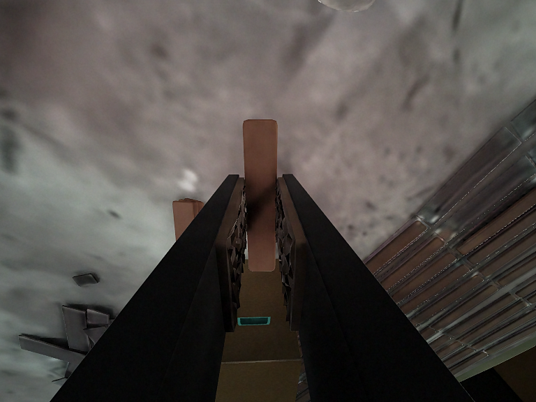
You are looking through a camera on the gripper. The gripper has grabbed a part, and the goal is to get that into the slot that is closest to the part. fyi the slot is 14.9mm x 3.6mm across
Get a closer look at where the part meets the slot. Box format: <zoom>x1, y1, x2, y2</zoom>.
<zoom>180, 190, 350, 360</zoom>
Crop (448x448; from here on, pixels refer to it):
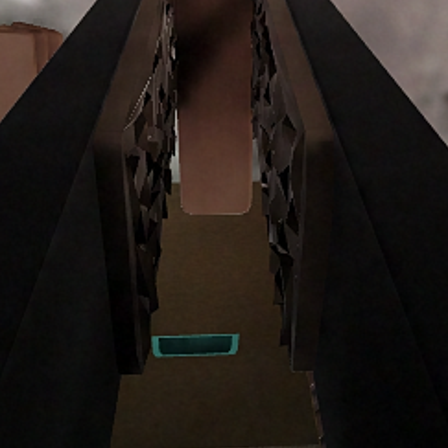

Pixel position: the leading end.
[216, 214]

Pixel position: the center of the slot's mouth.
[195, 345]

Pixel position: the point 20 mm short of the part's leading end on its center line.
[215, 115]

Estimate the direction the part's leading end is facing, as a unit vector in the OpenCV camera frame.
[0.00, 0.93, 0.37]

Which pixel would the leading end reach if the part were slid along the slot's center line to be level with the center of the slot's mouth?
[214, 338]

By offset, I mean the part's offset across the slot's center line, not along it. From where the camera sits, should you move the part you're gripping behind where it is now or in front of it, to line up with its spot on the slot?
In front

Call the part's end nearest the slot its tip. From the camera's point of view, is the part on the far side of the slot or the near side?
The far side

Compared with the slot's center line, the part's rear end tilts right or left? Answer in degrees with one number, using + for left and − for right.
+1

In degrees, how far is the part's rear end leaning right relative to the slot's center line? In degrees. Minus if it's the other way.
-1

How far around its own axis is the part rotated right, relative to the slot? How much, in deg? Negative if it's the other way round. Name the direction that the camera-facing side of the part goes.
-2

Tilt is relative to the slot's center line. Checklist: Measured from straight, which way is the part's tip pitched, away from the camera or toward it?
The tip is pitched 4° toward the camera.

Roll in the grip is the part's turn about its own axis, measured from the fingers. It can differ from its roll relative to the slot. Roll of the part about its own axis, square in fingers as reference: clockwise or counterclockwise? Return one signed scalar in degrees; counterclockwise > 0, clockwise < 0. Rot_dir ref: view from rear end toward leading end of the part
-1
